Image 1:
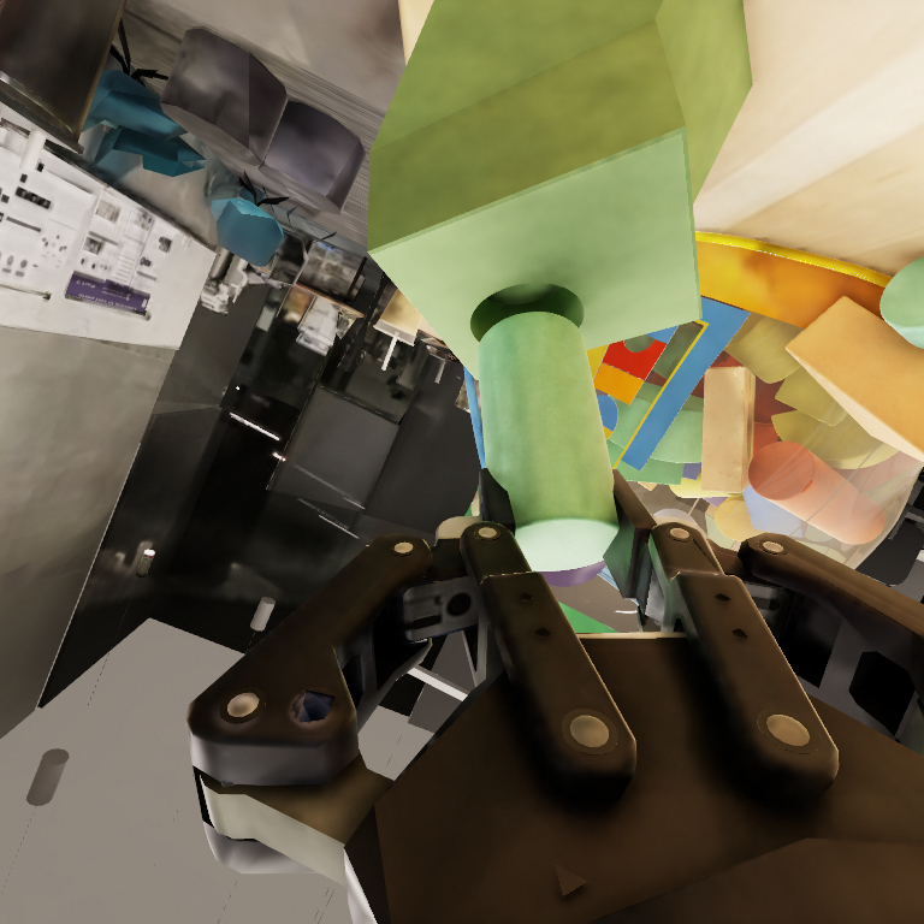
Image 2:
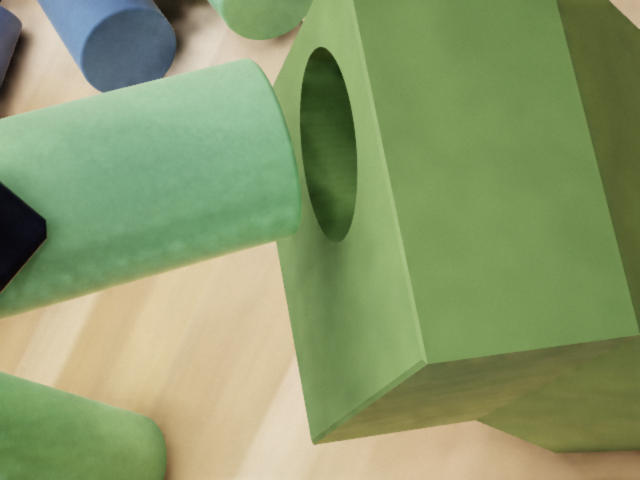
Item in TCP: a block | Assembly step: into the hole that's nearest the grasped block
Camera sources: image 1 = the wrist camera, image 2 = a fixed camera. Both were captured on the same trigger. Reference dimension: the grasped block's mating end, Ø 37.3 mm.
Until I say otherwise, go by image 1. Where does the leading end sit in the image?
[530, 350]

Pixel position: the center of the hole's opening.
[526, 321]

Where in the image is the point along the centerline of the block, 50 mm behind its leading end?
[545, 475]

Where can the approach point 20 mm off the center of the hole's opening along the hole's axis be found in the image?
[532, 370]

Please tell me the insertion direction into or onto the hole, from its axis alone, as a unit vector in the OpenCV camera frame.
[-0.05, -0.92, 0.39]

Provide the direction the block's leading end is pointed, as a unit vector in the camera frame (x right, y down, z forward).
[-0.03, -0.85, 0.53]

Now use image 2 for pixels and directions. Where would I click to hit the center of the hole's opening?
[326, 145]

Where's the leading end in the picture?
[271, 147]

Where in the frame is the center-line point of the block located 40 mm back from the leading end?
[78, 197]

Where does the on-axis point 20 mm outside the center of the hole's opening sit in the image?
[231, 154]

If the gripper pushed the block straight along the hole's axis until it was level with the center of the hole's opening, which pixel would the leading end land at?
[326, 142]

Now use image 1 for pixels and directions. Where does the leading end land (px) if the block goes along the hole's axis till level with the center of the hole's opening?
[526, 322]

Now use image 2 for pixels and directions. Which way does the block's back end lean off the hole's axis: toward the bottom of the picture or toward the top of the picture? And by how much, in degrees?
down, 9°

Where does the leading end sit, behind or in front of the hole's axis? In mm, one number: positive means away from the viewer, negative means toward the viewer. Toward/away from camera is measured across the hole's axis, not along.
0.1

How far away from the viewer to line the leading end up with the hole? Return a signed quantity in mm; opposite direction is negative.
-0.1

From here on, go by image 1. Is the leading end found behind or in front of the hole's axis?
behind

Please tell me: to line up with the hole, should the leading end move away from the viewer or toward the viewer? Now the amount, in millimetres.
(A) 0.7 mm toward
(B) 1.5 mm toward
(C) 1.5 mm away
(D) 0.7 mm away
A

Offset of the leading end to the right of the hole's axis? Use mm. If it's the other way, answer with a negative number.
0.0
